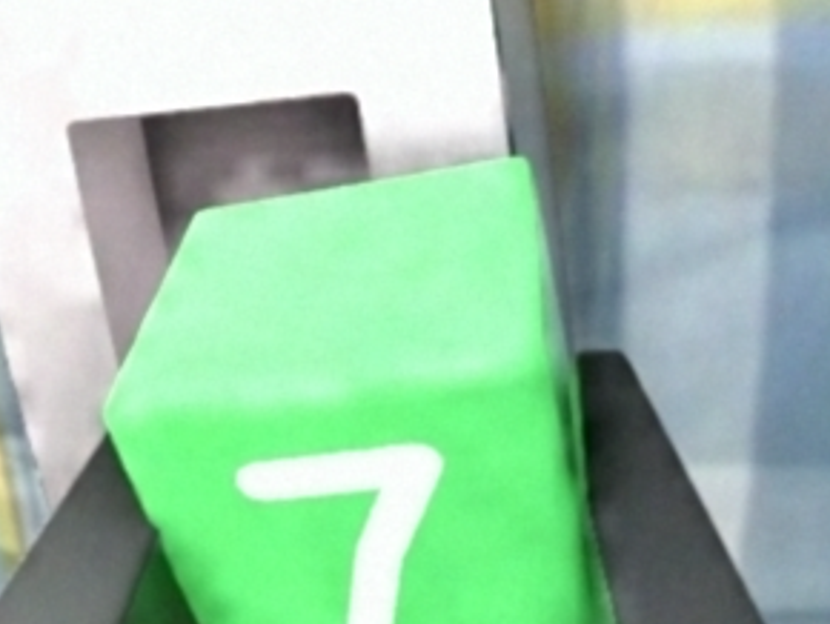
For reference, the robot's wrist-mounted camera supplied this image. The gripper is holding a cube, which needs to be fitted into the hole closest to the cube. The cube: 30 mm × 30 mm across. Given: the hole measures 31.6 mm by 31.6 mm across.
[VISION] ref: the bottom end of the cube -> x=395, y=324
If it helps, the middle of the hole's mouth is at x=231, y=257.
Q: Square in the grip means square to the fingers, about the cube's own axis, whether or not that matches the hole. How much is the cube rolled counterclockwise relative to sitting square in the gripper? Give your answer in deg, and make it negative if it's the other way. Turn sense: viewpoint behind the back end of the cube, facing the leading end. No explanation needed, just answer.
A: 11

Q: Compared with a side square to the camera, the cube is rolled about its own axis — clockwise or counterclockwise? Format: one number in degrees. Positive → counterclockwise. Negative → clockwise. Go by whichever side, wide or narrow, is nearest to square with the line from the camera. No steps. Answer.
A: 19

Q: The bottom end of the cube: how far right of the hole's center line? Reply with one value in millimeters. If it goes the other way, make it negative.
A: 19

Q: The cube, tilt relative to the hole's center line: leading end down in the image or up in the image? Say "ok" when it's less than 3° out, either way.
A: Up

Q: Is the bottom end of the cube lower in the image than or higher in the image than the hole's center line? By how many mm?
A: Lower, 2 mm

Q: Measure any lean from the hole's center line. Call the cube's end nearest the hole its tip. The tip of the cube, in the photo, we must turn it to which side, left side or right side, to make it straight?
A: right

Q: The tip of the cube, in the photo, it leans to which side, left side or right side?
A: left

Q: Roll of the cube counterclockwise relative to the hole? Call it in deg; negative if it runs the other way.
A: 3

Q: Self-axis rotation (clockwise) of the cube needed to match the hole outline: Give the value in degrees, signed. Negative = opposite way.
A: 3
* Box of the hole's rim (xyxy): [64, 89, 405, 398]
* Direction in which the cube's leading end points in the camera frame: [0.07, -0.34, 0.94]
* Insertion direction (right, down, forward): [0.19, -0.18, 0.96]
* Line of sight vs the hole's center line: 28°

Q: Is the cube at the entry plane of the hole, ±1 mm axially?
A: No
